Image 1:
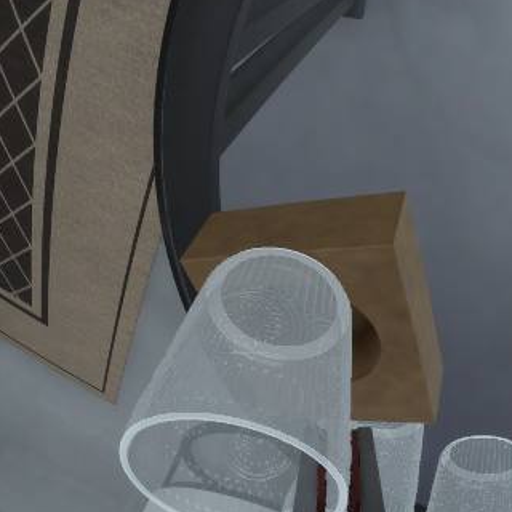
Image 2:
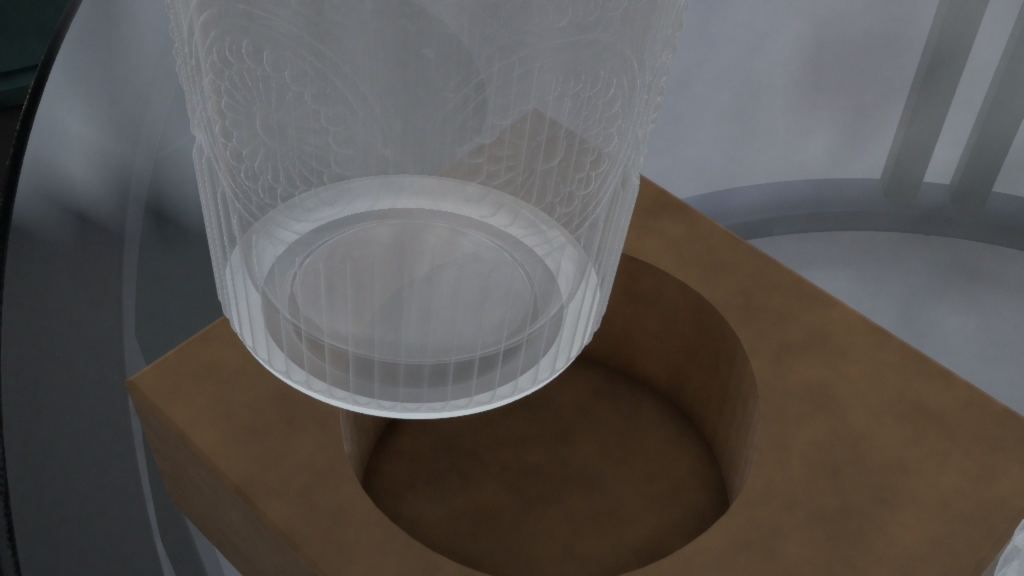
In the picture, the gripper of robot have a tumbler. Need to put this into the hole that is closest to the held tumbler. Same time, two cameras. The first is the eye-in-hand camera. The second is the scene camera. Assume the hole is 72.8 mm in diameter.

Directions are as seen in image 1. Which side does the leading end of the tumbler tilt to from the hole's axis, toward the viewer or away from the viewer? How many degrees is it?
Away, 8°
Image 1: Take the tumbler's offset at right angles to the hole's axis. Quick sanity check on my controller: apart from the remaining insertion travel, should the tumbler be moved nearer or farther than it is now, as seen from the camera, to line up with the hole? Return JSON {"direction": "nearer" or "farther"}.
{"direction": "farther"}
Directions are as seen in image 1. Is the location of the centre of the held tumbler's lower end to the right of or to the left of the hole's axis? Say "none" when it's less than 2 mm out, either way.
Left
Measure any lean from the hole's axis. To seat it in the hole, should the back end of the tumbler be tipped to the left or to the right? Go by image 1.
left
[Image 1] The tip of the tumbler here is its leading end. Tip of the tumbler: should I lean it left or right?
Right.
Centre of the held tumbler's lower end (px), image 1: (278, 303)
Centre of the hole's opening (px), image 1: (309, 339)
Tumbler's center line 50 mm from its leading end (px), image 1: (256, 385)
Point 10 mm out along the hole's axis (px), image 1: (303, 354)
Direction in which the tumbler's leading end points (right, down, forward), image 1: [0.13, -0.62, 0.78]
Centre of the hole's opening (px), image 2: (549, 391)
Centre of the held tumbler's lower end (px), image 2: (413, 296)
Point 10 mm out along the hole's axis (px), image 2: (551, 356)
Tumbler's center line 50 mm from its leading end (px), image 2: (426, 46)
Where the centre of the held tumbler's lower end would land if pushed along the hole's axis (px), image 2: (415, 314)
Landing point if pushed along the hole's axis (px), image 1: (281, 296)
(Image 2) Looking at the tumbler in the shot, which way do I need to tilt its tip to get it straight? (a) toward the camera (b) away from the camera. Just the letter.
b
